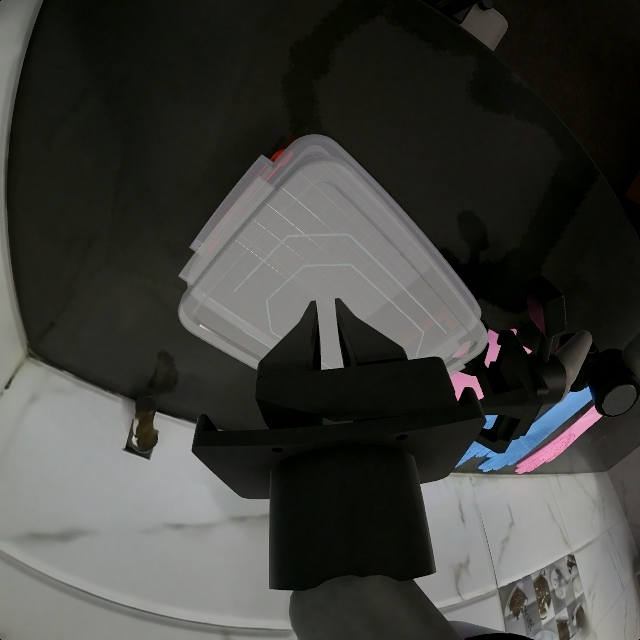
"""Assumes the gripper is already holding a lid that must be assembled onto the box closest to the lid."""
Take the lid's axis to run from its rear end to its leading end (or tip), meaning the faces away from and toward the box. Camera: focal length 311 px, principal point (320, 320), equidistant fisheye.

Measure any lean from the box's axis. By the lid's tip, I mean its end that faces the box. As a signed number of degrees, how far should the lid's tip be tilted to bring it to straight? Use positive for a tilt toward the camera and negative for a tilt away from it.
-4°
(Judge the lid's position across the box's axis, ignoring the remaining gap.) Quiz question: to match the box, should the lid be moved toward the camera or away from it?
Toward it
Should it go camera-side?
Yes.
